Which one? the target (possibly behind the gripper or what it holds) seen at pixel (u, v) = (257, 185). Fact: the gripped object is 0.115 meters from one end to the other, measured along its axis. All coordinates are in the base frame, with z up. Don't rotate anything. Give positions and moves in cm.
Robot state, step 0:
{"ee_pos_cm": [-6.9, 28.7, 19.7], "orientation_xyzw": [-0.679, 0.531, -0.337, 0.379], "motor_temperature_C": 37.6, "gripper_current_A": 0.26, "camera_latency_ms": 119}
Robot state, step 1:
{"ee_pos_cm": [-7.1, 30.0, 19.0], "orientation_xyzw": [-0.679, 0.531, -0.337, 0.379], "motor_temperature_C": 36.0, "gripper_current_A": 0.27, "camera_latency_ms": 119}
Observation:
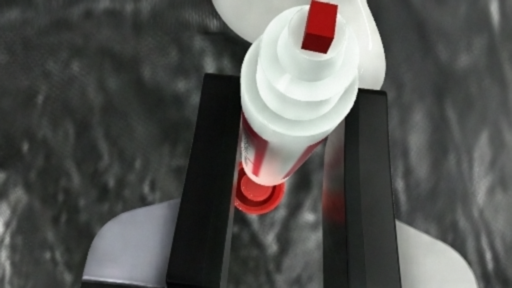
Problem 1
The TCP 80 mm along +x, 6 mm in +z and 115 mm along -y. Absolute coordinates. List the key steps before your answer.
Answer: Now at [-7.1, 30.0, 19.0]
Move by [8.0, -11.5, 0.6]
x: -7.1 + 8.0 = 0.9
y: 30.0 - 11.5 = 18.5
z: 19.0 + 0.6 = 19.6
So: [0.9, 18.5, 19.6]
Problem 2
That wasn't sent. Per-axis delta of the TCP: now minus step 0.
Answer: [-0.2, 1.3, -0.7]
